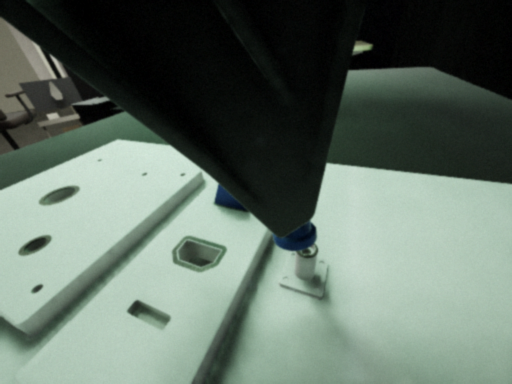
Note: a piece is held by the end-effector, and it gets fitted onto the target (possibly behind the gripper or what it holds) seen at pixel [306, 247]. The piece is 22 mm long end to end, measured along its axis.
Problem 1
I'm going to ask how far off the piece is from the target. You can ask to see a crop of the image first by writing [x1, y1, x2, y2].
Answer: [230, 220, 340, 330]
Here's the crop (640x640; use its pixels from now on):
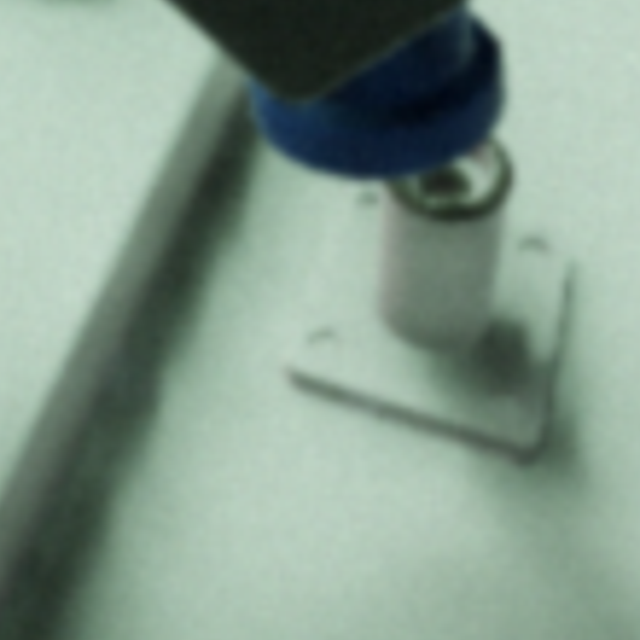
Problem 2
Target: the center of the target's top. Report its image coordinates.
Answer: x=446, y=162
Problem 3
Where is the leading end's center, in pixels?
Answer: x=377, y=102
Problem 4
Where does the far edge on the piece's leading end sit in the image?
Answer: x=388, y=32
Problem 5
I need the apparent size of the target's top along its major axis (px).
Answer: 135 px
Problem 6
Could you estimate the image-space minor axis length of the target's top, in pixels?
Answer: 101 px
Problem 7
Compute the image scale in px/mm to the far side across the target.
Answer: 12.2
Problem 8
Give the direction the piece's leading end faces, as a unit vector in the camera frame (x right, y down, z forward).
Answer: [0.16, 0.91, 0.38]
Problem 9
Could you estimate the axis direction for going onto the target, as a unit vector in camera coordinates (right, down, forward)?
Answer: [0.08, 0.81, 0.58]
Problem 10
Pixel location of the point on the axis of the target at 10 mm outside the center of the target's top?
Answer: x=456, y=53
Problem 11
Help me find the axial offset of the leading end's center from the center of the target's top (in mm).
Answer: 10 mm
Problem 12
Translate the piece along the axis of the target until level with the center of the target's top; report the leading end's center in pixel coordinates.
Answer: x=372, y=214
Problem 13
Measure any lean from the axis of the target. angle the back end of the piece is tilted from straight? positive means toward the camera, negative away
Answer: -11°
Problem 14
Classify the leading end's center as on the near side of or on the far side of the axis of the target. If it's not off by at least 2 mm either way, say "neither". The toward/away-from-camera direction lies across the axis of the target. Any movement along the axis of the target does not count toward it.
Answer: near side
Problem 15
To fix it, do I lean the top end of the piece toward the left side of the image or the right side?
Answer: Right side
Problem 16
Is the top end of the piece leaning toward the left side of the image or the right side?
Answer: Left side
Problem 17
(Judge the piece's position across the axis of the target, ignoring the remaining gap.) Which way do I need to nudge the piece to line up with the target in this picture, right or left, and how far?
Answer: Right, 4 mm
